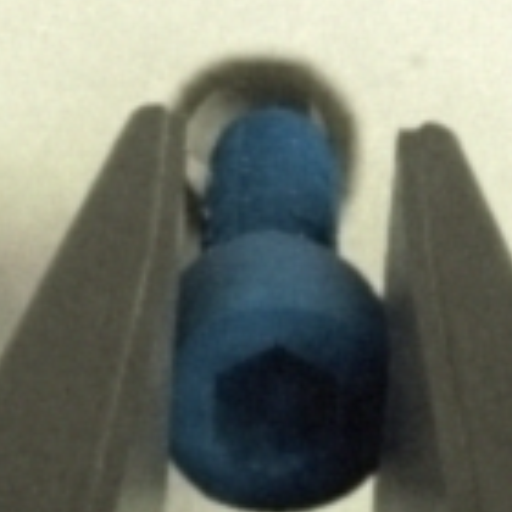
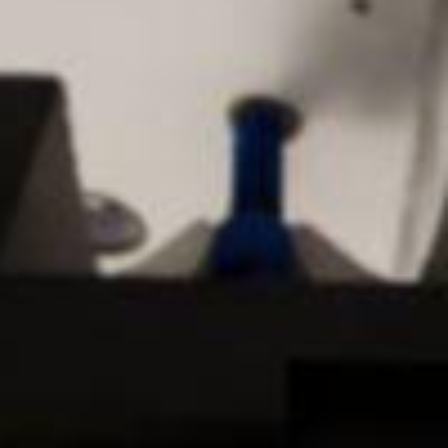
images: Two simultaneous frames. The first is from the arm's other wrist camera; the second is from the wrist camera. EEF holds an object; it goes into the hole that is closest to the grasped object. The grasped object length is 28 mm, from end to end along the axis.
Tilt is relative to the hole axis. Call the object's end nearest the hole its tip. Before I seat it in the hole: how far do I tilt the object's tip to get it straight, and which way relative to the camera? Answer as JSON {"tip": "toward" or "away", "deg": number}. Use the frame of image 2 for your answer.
{"tip": "toward", "deg": 9.4}
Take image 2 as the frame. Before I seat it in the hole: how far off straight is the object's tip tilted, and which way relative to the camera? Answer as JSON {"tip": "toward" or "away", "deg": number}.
{"tip": "away", "deg": 9.4}
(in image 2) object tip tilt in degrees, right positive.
-5.1
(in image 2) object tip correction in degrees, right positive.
5.1
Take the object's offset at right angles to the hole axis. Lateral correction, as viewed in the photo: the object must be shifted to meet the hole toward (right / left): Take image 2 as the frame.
Right
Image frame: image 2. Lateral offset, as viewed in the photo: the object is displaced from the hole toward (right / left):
Left
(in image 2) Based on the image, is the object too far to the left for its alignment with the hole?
Yes
